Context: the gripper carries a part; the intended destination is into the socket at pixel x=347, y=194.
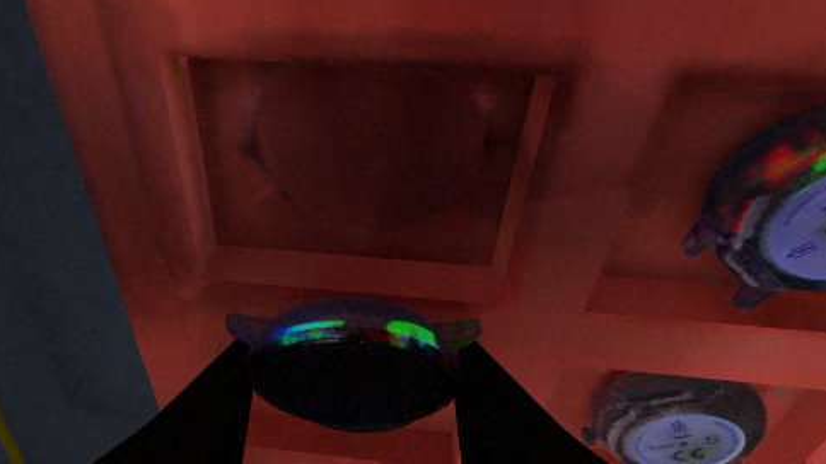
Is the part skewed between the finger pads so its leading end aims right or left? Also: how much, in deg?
right, 1 deg

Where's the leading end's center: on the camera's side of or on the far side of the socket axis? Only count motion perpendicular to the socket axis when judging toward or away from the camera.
far side

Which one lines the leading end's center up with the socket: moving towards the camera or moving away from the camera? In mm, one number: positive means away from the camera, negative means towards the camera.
-29.6

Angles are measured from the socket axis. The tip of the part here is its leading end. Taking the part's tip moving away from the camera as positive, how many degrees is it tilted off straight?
-9°

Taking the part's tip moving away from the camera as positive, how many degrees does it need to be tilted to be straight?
9°

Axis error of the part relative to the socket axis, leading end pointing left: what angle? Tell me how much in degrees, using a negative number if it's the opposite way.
4

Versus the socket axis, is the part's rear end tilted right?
yes

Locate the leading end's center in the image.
(354, 338)

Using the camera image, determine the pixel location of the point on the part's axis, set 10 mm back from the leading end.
(352, 385)

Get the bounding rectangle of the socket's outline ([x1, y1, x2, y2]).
[154, 52, 557, 306]

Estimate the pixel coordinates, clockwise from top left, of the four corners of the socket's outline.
(154, 52), (557, 74), (499, 306), (200, 278)

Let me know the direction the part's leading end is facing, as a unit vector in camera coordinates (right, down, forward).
[0.05, -0.69, 0.73]

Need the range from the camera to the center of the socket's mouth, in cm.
10.6 cm

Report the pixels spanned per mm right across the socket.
5.0

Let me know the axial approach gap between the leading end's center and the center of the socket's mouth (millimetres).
10.8 mm

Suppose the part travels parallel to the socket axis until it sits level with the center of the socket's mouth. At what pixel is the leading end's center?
(359, 299)

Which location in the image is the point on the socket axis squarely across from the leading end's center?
(340, 231)

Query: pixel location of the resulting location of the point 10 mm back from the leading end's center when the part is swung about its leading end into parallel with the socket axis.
(348, 381)
